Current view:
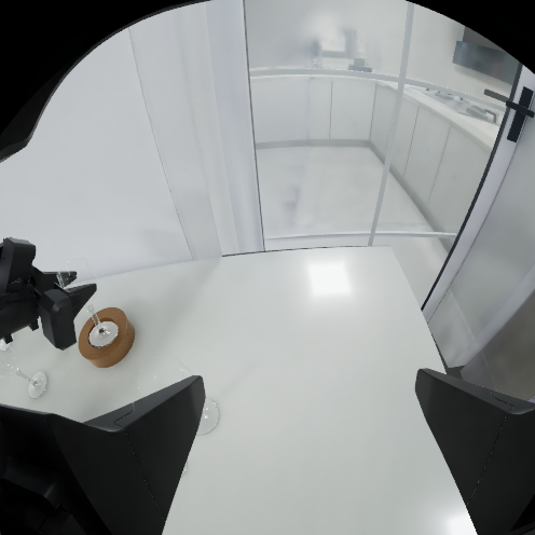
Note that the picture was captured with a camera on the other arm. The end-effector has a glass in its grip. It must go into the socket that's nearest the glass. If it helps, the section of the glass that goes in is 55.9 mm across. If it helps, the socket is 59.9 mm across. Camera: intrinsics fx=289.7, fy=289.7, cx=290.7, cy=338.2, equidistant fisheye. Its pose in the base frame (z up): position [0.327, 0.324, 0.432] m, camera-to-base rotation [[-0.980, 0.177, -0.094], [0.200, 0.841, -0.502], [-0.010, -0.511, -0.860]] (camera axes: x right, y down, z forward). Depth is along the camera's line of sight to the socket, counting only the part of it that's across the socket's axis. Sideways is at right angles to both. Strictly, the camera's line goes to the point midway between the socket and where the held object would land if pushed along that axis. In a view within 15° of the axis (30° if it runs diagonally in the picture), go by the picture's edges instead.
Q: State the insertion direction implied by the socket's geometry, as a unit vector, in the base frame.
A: [0.00, 0.00, -1.00]
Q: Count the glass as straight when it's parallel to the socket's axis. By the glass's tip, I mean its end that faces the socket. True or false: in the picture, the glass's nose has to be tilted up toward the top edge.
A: True
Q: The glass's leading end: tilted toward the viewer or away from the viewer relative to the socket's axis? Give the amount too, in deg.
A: 0 degrees
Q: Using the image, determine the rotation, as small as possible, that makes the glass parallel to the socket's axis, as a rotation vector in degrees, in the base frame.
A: [-7, 8, 0]
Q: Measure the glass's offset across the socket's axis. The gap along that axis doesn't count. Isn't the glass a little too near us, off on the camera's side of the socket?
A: Yes
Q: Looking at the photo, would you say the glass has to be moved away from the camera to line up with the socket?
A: Yes
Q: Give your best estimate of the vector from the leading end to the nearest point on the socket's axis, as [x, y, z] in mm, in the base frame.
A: [10.2, -10.5, 0.0]
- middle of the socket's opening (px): (101, 332)
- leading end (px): (103, 334)
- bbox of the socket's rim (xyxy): [87, 317, 115, 347]
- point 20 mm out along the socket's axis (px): (95, 325)
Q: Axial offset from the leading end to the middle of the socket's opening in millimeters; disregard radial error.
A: Can't tell exactly from this far: about 0 to 47 mm. A closer look would settle it.
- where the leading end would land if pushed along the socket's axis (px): (105, 336)
